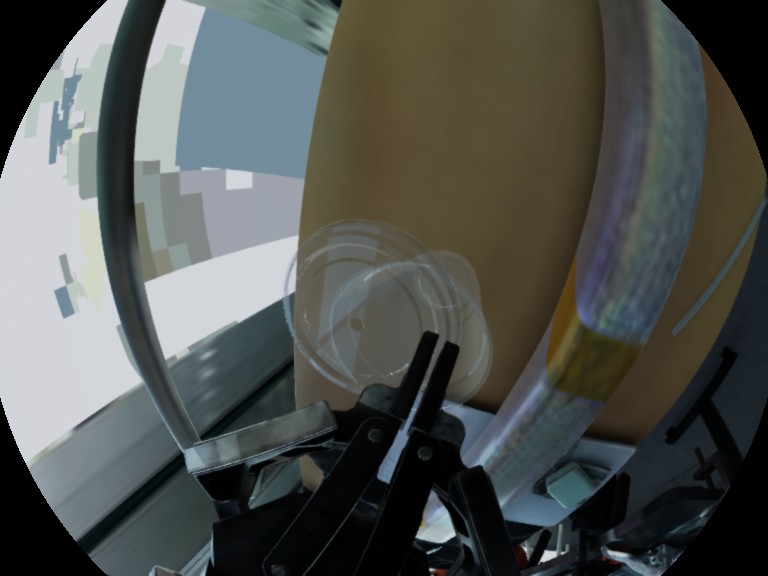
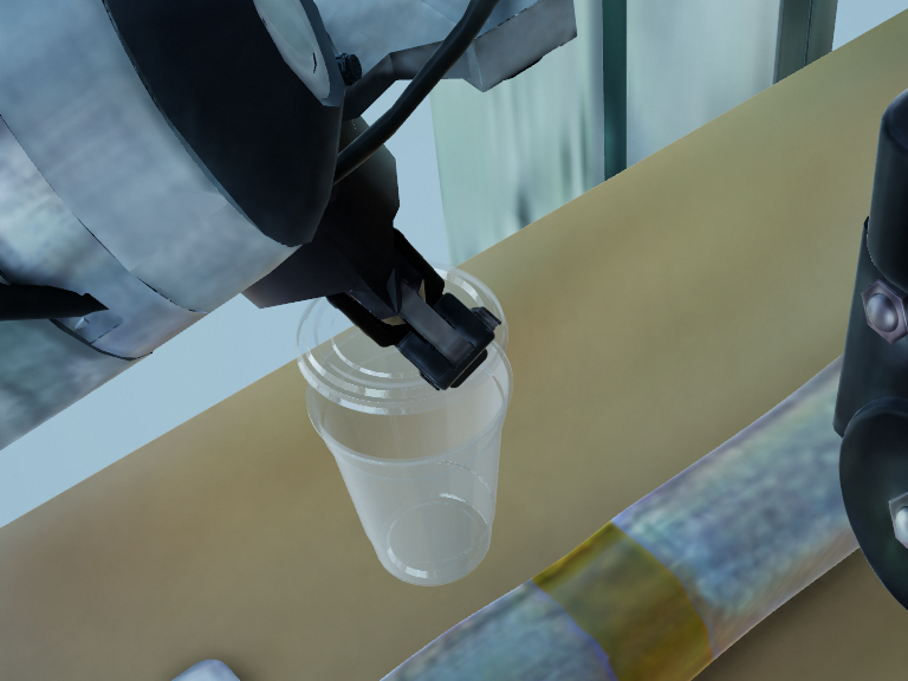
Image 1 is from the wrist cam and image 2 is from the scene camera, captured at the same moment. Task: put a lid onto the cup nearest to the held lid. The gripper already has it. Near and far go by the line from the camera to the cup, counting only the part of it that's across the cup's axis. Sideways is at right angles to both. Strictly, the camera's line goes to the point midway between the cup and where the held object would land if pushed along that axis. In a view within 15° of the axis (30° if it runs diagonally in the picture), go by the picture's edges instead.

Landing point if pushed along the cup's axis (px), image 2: (402, 345)
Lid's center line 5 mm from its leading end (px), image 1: (359, 321)
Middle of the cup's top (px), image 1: (402, 349)
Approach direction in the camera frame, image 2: [0.09, 0.72, 0.68]
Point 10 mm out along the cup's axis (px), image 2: (406, 368)

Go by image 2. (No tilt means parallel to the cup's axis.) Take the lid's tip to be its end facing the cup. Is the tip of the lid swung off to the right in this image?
No.

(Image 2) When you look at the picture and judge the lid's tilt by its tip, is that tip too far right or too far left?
The tip is too far left.
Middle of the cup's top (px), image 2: (409, 385)
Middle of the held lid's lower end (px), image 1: (363, 317)

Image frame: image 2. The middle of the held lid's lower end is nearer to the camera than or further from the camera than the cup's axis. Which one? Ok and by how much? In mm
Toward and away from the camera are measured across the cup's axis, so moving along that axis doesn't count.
Further, 25.6 mm

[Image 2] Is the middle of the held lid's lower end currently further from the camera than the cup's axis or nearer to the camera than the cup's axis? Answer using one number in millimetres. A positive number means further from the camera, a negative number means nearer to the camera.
+25.6
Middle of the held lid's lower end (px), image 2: (401, 337)
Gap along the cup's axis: 5.1 mm
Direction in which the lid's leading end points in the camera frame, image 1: [0.36, -0.33, 0.87]
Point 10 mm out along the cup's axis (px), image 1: (395, 359)
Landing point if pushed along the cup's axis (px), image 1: (368, 313)
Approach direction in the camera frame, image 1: [0.39, -0.33, 0.86]

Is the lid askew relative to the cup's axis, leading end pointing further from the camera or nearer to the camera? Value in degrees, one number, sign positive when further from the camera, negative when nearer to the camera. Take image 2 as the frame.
+1

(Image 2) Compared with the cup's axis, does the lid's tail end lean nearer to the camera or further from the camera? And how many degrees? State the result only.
Nearer, 1°
